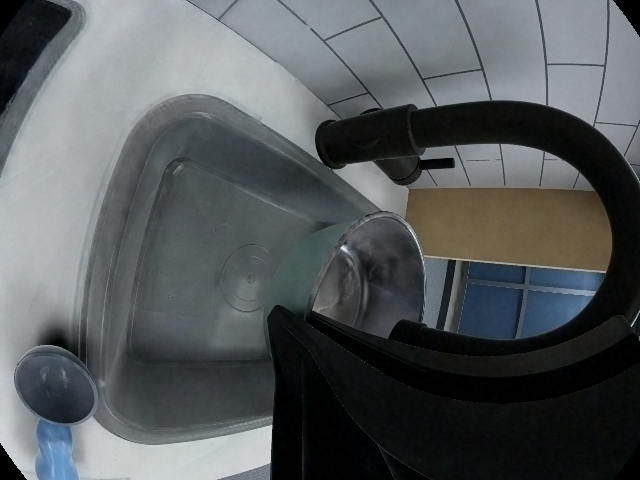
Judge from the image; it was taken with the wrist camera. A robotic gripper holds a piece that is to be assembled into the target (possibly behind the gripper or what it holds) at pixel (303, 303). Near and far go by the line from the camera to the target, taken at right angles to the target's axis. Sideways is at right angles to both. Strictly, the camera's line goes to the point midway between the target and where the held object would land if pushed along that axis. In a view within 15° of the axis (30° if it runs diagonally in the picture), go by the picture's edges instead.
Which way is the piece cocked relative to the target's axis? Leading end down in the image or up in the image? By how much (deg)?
0 degrees
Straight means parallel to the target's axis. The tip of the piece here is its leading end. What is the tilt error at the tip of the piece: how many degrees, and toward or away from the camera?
4° away from the camera
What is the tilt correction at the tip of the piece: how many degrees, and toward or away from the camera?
4° toward the camera
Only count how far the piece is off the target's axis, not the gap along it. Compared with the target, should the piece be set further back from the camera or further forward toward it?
Further forward
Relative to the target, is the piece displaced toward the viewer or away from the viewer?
Away from the viewer
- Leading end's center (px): (321, 306)
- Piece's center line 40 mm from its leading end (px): (372, 320)
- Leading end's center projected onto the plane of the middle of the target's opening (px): (315, 304)
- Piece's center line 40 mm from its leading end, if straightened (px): (374, 321)
